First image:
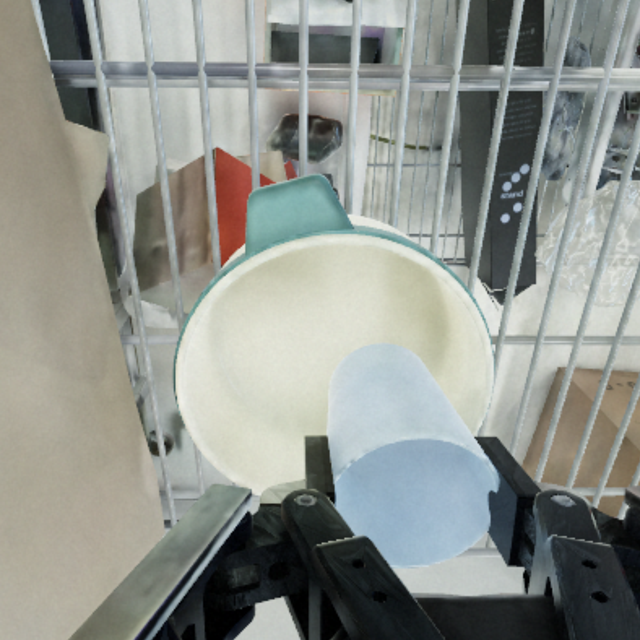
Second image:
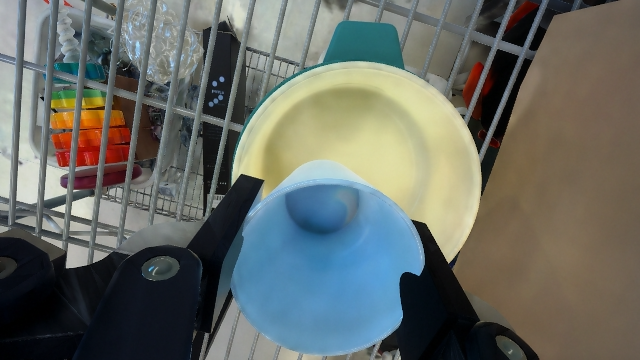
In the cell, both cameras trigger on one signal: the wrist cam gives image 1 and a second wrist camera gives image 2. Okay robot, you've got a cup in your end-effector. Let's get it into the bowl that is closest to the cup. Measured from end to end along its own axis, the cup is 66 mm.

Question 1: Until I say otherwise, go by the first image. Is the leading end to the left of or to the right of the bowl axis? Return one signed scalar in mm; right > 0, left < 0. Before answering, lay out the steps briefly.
Leading end at x=378, y=386, bowl at x=335, y=395
Gap along the axis ≈ 2.1 mm
Pushed straight in, it lands at x=377, y=383
Its miss has a component of 43.9 px right
Scale that way ≈ 2.56 px/mm
Offset = 43.9 / 2.56 = 17.1 mm
=> 17.1
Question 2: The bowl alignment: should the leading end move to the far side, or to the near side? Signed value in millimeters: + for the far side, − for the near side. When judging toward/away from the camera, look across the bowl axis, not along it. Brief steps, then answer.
The first image: leading end at x=378, y=386, bowl at x=335, y=395
The second image: leading end at x=322, y=198, bowl at x=356, y=195
Let g be the gap along the axis, d the offset away from the first image's camera, and s the offset to the right in the first image
s ≈ 17.2 mm
In the first image it looks -1.1 mm out along the axis: 0.53 g + 0.85 d - 0.07 s = -1.1
In the second image it looks -6.3 mm out along the axis: 0.31 g - 0.82 d - 0.47 s = -6.3
Solving: g = 2.3 mm, d = -1.3 mm
=> 1.3
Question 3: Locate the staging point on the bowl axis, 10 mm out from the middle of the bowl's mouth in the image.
x=337, y=409
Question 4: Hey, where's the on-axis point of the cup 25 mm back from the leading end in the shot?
x=388, y=423
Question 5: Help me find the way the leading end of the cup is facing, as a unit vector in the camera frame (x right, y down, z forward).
[-0.01, -0.49, 0.87]
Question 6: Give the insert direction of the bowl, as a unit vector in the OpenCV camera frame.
[-0.02, -0.49, 0.87]
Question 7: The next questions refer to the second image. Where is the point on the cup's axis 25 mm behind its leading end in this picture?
x=323, y=216
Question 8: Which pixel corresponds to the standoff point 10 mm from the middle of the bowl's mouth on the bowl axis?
x=359, y=201
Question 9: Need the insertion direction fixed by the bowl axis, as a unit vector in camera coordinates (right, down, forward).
[-0.01, -0.22, 0.98]
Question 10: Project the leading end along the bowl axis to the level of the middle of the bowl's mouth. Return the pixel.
x=322, y=196
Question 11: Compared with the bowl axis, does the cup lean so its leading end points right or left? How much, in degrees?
0°
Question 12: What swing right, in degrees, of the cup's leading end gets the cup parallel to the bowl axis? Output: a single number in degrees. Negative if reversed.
0
